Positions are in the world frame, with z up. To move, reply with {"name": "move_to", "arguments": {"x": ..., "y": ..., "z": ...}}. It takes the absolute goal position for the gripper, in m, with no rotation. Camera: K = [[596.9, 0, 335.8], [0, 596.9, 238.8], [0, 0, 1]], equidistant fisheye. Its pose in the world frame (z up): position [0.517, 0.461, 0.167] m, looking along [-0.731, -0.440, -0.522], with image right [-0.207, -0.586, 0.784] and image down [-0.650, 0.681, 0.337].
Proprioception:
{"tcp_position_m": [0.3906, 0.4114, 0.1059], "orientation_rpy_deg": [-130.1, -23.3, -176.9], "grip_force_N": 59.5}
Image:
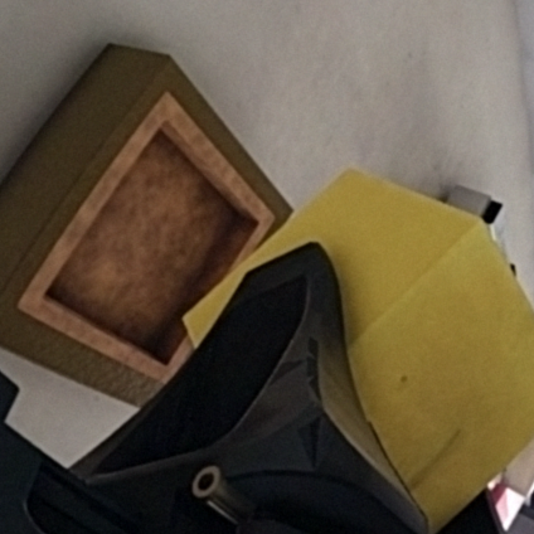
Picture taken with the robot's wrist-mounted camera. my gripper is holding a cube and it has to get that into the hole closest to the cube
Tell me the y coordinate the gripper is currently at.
0.4114
